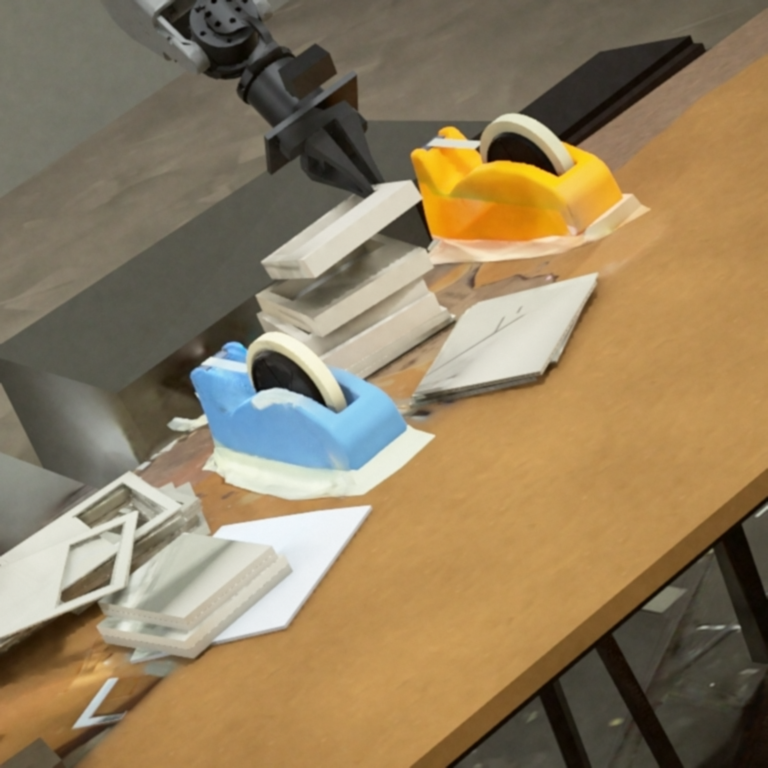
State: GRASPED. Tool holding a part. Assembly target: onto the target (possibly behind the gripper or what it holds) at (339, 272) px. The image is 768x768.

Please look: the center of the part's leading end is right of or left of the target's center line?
Right

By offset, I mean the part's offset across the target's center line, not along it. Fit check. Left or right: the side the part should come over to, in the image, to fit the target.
Left

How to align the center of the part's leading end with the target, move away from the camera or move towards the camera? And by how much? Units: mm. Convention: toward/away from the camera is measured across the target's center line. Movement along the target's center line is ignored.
Hard to tell from this view: probably between 9.0 mm towards and 2.0 mm away. A closer look or another angle would help.

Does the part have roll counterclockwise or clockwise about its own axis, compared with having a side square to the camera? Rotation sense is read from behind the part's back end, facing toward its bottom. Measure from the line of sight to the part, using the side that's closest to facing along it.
Counterclockwise

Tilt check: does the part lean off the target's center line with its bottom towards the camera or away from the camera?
Towards

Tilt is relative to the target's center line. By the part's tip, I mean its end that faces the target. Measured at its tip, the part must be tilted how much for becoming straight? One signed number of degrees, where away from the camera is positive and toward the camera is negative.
+9.7°

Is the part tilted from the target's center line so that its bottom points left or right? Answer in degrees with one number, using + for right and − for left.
+8.7
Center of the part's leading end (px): (346, 239)
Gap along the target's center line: 23.1 mm
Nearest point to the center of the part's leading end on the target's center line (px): (328, 249)
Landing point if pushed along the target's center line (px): (356, 262)
